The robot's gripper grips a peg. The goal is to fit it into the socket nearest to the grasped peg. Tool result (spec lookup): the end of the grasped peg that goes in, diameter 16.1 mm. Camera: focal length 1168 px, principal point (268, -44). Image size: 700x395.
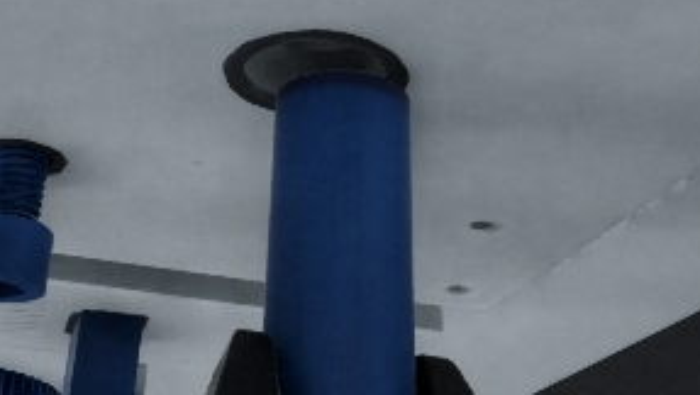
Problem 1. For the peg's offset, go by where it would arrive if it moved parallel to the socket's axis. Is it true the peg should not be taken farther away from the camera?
Yes
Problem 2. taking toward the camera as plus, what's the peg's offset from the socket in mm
-3.2 mm
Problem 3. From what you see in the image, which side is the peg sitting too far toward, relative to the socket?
The right
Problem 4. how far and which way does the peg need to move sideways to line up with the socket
3.3 mm left
